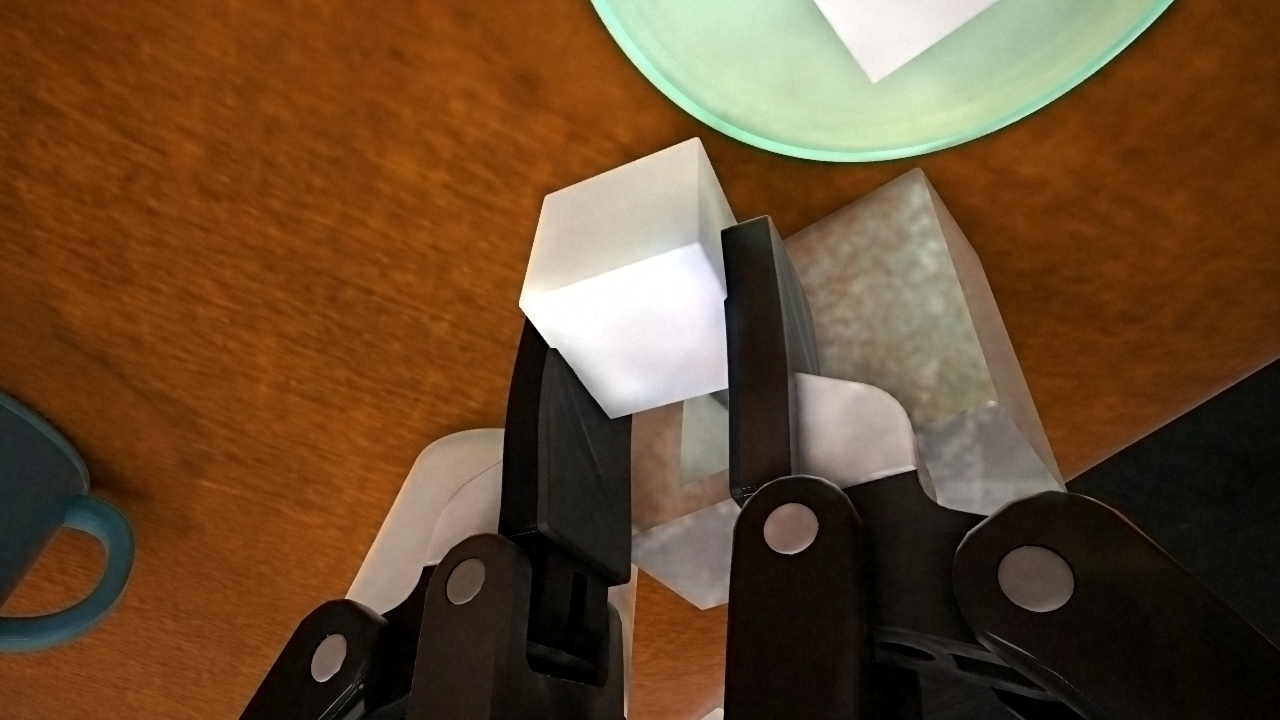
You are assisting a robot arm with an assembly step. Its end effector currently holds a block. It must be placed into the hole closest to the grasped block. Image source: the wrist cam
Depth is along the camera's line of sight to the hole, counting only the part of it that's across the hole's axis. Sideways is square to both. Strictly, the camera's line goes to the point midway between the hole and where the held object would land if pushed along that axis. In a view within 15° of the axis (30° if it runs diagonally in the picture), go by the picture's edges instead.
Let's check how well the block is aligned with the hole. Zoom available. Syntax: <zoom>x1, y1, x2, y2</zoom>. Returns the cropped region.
<zoom>370, 150, 840, 620</zoom>
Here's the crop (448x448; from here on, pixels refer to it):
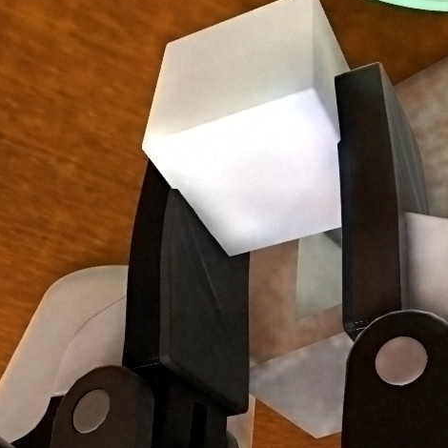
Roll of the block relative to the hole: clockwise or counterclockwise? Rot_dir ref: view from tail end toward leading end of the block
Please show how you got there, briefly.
Across its leading end, its midline runs from (230, 202) to (373, 159)
Matched to the hole, that would run from (230, 200) to (373, 161)
So it's rolled about 2° counterclockwise
So: Counterclockwise
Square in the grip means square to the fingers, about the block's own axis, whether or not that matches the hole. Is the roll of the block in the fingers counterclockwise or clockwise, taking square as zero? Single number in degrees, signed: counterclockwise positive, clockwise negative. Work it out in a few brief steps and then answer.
Across its leading end, its midline runs from (230, 202) to (373, 159)
Square in the fingers, that would run from (230, 199) to (373, 162)
So it's rolled about 2° counterclockwise
So: 2
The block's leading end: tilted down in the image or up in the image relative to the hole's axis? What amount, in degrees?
Down, 12 degrees
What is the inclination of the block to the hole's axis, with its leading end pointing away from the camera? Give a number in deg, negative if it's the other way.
9
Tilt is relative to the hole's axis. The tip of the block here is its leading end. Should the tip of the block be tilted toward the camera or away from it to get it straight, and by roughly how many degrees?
Toward the camera, 9°
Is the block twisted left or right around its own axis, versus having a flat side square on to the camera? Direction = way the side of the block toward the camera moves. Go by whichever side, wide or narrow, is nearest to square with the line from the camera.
Left
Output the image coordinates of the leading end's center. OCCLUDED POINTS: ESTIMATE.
(299, 181)
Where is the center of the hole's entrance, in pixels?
(357, 235)
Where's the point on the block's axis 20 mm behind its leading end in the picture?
(244, 86)
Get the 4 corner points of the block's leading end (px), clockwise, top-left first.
(235, 152), (368, 109), (379, 218), (224, 259)
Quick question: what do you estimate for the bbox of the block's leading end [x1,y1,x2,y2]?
[224, 109, 379, 259]
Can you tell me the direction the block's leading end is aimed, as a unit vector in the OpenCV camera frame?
[0.42, 0.65, 0.64]
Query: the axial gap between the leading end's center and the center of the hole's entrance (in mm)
15.8 mm
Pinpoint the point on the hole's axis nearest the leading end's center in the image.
(300, 180)
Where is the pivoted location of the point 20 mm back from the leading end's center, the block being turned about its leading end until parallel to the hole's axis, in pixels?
(213, 99)
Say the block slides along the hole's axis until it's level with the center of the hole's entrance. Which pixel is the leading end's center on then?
(356, 236)
